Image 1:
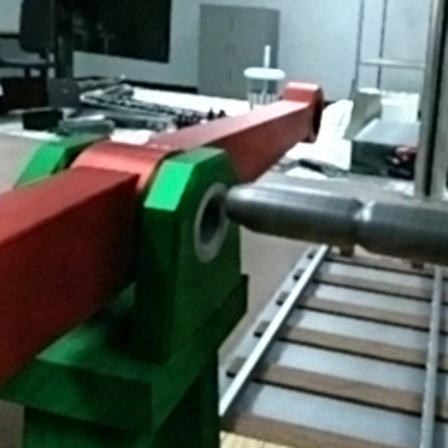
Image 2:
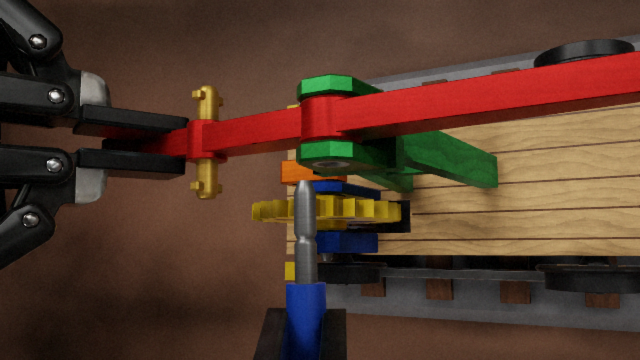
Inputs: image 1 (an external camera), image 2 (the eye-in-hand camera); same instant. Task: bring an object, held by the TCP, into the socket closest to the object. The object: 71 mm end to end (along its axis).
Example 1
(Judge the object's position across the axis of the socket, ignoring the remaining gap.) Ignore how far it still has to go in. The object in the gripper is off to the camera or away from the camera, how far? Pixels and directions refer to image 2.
To the camera, 2.0 mm.
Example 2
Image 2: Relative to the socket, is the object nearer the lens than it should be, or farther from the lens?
Nearer
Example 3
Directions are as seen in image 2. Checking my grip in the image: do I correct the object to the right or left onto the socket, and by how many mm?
Right, 8.3 mm
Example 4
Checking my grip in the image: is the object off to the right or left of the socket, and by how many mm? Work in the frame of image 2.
Left, 8.3 mm
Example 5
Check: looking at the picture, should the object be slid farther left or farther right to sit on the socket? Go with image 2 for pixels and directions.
Farther right
